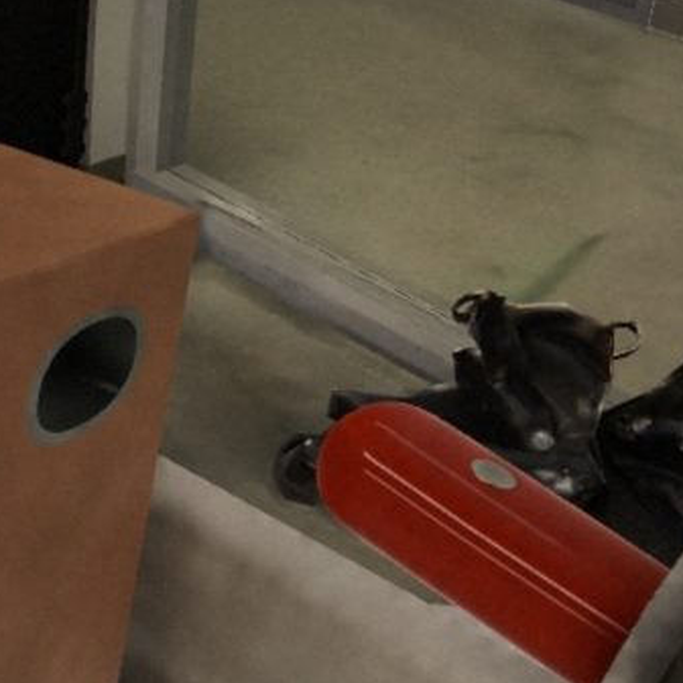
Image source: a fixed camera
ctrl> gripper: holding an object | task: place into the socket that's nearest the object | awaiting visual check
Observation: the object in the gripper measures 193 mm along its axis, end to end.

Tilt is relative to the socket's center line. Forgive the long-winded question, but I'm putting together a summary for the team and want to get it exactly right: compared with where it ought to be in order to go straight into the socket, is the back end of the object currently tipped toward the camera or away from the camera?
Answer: Toward
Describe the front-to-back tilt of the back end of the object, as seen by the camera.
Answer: Leaning toward the camera
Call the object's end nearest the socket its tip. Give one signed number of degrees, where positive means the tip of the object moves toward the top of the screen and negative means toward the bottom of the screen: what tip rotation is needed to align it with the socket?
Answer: -11
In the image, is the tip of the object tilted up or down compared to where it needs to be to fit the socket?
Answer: up
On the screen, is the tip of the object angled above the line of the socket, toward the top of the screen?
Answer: Yes
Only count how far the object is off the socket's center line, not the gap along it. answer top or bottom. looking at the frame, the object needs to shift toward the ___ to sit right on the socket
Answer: bottom
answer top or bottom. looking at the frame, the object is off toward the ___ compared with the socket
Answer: top
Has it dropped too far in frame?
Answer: No
